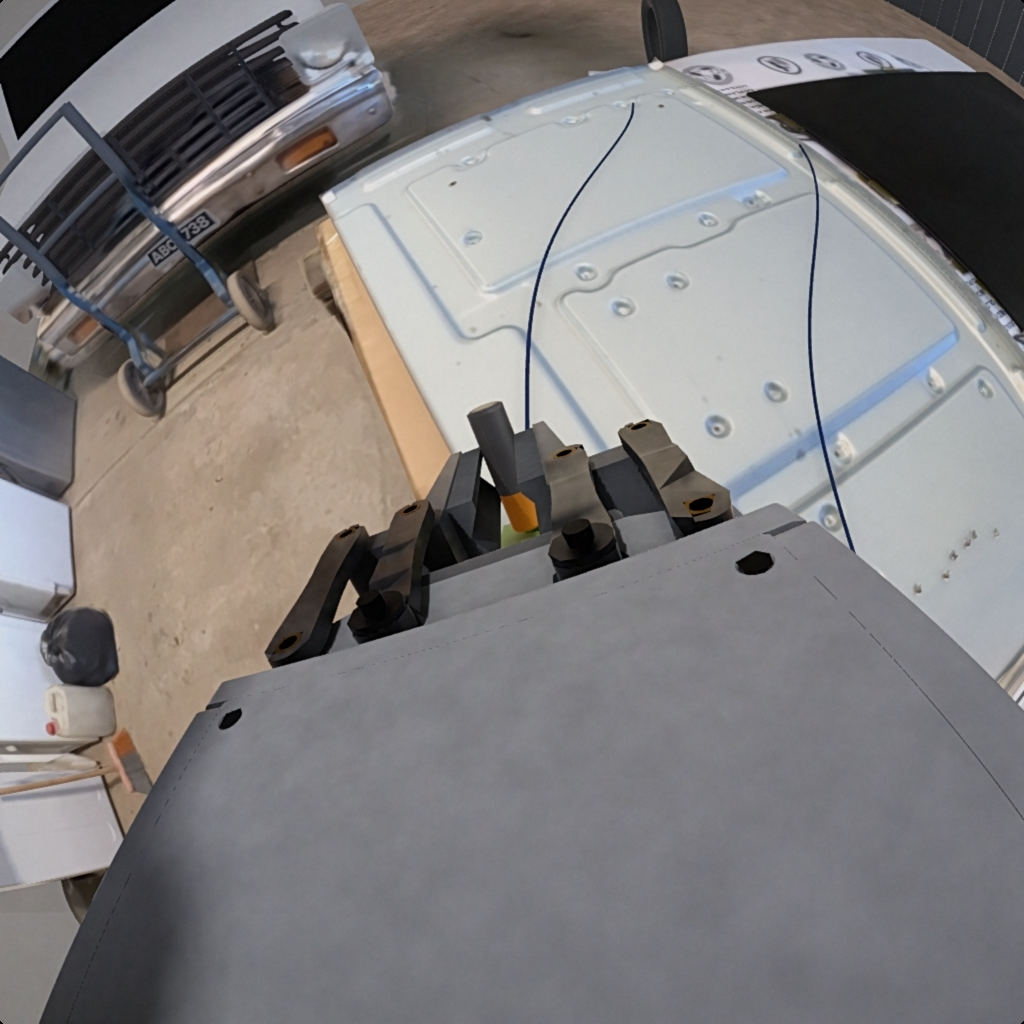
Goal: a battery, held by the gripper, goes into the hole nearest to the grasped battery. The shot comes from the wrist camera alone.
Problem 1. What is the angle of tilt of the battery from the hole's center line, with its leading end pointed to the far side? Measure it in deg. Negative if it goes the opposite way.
+10
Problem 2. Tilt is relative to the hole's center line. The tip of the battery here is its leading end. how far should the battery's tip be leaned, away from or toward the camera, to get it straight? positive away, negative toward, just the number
-10°
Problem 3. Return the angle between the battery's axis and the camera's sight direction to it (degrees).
67 degrees
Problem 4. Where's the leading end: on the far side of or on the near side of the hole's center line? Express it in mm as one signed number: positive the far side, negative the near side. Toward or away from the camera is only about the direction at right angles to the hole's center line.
-2.2
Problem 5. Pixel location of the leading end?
(531, 526)
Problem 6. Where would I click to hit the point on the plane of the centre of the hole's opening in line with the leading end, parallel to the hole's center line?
(531, 529)
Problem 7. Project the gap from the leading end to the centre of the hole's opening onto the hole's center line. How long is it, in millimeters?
1.1 mm
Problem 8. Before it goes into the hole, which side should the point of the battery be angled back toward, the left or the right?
It should be angled back toward the left.
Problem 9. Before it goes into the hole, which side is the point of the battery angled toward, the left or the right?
It's angled toward the right.
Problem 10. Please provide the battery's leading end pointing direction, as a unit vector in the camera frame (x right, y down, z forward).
[0.35, 0.87, 0.36]
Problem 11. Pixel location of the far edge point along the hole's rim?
(540, 519)
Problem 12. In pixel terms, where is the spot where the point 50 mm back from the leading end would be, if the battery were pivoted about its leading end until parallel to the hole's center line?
(488, 404)
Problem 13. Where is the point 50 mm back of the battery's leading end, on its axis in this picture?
(483, 407)
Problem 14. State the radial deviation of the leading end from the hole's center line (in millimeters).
5.0 mm
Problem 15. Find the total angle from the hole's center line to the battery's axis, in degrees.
10 degrees
